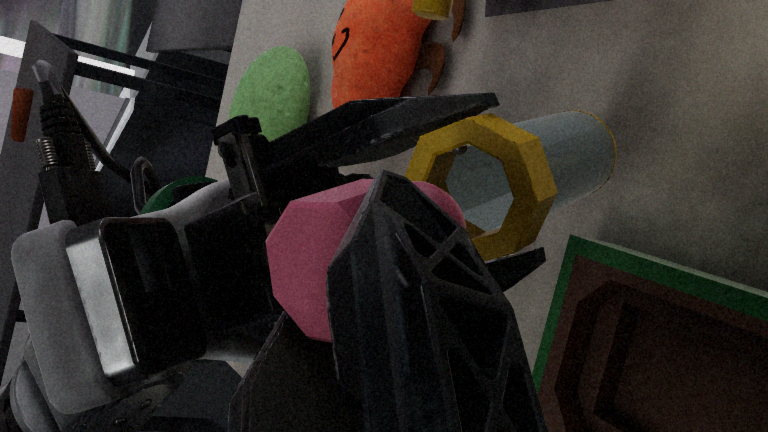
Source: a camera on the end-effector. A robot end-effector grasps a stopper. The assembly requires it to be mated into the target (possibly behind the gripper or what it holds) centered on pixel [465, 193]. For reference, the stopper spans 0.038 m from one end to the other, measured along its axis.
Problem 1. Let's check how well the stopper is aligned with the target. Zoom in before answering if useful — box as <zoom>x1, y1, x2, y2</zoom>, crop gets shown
<zoom>220, 70, 530, 380</zoom>
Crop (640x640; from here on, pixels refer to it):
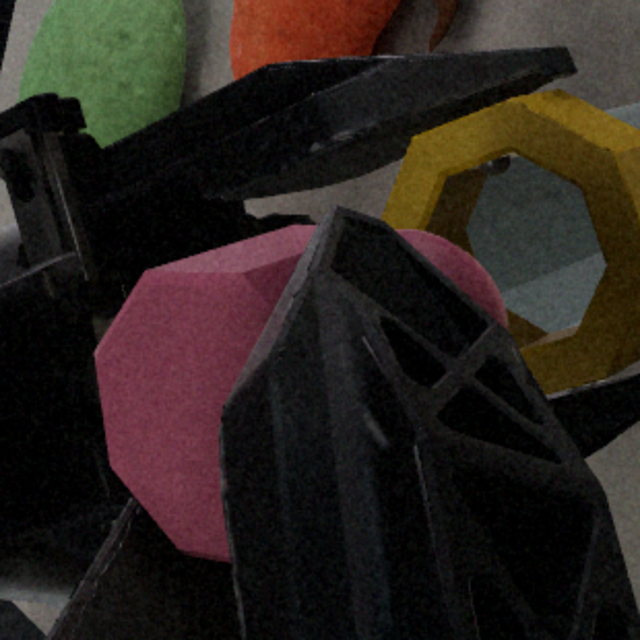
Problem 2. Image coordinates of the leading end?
(434, 323)
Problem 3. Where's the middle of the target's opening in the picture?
(507, 255)
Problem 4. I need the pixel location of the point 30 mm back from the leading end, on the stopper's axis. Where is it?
(259, 398)
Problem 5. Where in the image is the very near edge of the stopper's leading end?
(507, 295)
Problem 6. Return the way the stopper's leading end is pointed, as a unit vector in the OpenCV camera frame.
[0.59, -0.22, 0.78]
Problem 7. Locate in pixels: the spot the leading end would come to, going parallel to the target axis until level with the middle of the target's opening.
(535, 281)
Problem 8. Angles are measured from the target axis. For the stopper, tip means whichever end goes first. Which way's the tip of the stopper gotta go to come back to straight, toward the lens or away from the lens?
Away
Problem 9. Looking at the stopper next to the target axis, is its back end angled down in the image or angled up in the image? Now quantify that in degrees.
Down, 1 degree
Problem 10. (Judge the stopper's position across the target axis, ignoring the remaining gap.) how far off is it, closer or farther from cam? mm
closer, 2.2 mm
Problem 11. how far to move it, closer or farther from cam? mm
farther, 2.2 mm
